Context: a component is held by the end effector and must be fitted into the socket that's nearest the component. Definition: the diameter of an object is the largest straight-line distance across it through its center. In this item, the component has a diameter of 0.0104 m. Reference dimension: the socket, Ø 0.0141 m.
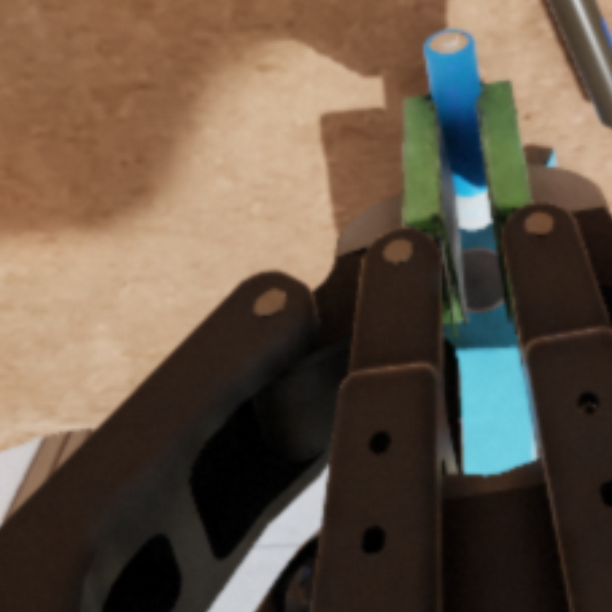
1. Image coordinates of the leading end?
x=474, y=212

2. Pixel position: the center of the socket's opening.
x=477, y=278

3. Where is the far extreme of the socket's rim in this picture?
x=475, y=250

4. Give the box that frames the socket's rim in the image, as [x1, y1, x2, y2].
[444, 250, 510, 309]

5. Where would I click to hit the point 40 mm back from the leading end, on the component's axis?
x=450, y=55

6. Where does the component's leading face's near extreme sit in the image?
x=475, y=231

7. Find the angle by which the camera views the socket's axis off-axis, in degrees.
40°

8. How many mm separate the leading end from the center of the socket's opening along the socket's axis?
9.3 mm

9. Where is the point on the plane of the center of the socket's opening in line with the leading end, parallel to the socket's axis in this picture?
x=476, y=244

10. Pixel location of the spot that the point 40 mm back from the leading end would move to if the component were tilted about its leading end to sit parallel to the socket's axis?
x=464, y=57

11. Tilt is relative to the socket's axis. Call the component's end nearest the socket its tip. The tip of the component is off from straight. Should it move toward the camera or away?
away

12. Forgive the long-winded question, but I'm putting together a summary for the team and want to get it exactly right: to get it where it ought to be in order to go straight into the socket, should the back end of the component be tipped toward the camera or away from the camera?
Toward

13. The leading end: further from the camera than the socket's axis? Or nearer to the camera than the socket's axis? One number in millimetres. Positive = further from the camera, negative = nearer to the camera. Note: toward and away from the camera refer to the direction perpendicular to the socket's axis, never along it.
8.6

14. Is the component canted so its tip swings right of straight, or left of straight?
Right
